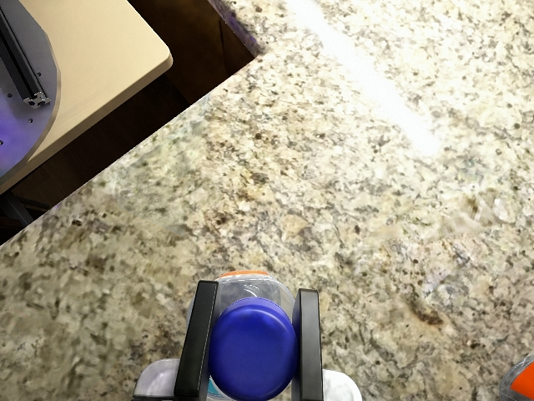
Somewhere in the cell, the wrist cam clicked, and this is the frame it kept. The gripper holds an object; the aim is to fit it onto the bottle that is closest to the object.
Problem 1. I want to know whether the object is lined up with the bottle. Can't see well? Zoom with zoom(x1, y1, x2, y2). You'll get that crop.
zoom(190, 210, 370, 390)
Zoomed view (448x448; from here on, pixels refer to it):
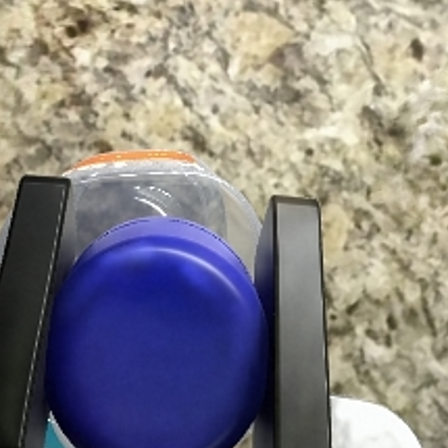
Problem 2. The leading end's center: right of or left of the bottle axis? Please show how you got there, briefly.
Leading end at (158, 320), bottle at (125, 390)
Gap along the axis ≈ 7.1 mm
Pushed straight on, it lands at (158, 309)
Its miss has a component of 31.6 px right
Scale that way ≈ 6.21 px/mm
Offset = 31.6 / 6.21 = 5.1 mm
Answer: Right
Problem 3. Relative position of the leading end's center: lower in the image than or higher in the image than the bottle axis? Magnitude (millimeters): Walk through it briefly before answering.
Leading end at (158, 320), bottle at (125, 390)
Gap along the axis ≈ 7.1 mm
Pushed straight on, it lands at (158, 309)
Its miss has a component of 80.6 px up in the image
Scale that way ≈ 6.57 px/mm
Offset = 80.6 / 6.57 = 12.3 mm
Answer: Higher, 12.3 mm
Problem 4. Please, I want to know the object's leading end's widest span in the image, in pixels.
213 px
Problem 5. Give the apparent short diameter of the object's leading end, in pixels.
201 px
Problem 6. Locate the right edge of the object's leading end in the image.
(259, 319)
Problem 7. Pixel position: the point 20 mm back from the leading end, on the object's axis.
(155, 357)
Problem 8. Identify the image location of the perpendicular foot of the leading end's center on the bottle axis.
(124, 405)
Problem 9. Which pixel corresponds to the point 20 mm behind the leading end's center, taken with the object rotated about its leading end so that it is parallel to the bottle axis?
(160, 357)
